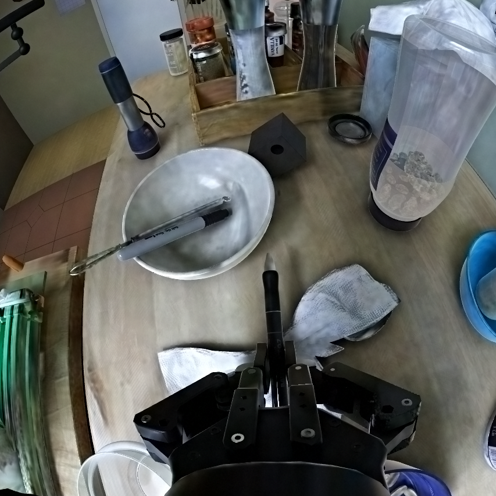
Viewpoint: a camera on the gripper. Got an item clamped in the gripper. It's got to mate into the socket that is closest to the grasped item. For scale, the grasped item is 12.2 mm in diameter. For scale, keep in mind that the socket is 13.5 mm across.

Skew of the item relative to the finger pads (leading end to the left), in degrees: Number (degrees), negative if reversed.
-0.3
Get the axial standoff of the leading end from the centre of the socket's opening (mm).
117.9
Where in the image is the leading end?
(268, 253)
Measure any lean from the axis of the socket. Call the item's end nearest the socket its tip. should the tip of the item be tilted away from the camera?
yes
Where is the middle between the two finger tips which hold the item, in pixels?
(276, 353)
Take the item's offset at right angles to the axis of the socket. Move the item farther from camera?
No
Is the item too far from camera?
Yes
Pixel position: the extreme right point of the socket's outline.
(283, 150)
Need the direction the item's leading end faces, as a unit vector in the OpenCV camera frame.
[-0.08, -0.93, 0.37]
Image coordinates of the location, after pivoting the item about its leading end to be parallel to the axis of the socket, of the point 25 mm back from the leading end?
(266, 283)
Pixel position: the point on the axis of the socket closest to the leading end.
(269, 251)
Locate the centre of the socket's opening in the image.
(277, 149)
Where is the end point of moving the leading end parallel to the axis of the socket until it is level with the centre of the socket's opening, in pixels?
(276, 151)
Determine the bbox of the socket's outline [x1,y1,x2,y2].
[270, 144, 283, 154]
